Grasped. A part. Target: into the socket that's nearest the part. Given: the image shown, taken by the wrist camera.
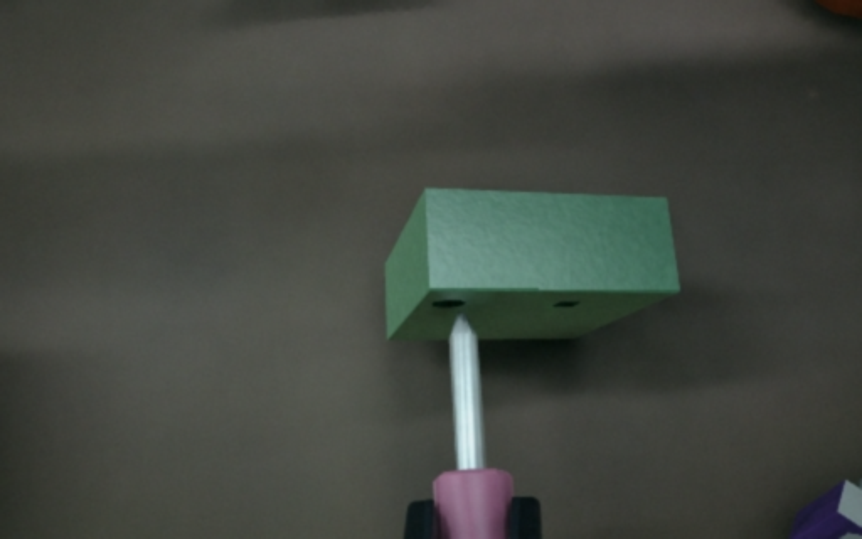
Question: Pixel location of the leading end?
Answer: [461, 313]
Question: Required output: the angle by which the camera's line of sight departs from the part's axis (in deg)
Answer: 69°
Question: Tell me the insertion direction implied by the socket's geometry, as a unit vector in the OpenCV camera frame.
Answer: [-0.04, -0.96, 0.27]
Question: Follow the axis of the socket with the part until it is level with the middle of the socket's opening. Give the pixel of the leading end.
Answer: [461, 307]
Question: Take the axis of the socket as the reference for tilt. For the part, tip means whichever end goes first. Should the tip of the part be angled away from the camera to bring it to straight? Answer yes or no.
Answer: no
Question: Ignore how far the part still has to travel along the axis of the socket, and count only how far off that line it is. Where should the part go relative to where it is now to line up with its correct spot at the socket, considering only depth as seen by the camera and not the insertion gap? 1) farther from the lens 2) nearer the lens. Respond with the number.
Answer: 2
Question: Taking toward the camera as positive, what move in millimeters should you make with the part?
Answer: 5 mm
